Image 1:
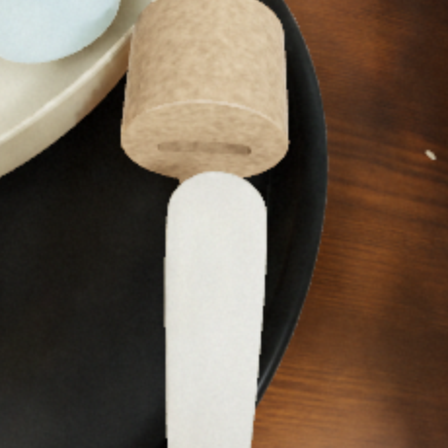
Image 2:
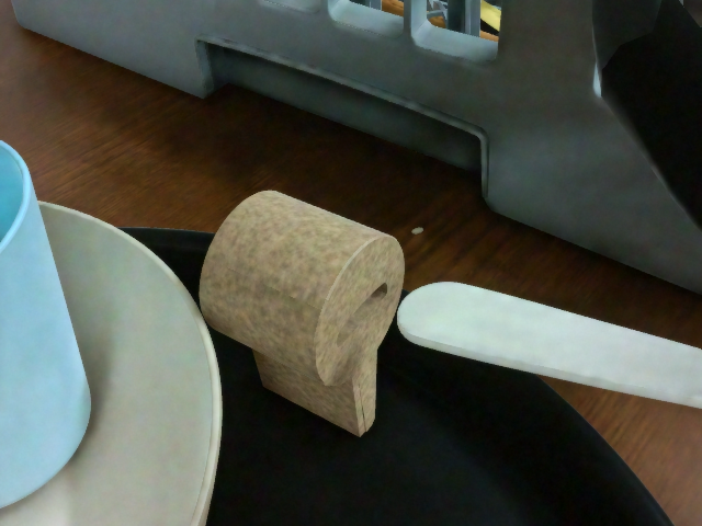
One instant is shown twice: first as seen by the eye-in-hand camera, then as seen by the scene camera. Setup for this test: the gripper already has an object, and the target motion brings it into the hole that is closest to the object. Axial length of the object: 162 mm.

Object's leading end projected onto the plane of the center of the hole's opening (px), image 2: (369, 286)
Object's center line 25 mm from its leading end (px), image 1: (215, 267)
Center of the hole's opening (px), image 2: (362, 312)
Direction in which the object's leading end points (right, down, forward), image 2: [-0.80, -0.21, 0.56]
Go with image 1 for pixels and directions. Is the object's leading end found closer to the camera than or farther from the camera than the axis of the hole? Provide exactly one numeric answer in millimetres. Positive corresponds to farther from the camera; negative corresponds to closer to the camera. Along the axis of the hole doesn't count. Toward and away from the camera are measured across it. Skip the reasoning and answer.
-6
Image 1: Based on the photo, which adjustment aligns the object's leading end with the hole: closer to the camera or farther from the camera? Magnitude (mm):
6 mm farther
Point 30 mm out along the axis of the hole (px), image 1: (200, 258)
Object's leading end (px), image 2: (404, 301)
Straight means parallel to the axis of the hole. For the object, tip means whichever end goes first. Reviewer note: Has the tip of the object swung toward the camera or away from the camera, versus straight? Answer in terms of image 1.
The tip has swung 10° away from the camera.
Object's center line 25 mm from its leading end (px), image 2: (493, 327)
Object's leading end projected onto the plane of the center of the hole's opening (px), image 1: (219, 135)
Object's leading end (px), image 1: (218, 173)
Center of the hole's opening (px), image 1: (204, 147)
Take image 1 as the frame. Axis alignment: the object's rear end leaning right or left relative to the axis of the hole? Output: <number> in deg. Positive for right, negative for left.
-1
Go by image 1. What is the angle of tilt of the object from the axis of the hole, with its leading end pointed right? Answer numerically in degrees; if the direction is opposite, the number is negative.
1
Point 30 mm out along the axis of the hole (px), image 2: (466, 357)
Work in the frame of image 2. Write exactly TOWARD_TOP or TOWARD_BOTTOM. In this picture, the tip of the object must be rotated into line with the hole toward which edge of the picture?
TOWARD_TOP
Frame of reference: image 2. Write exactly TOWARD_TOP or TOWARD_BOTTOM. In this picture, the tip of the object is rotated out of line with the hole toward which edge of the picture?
TOWARD_BOTTOM
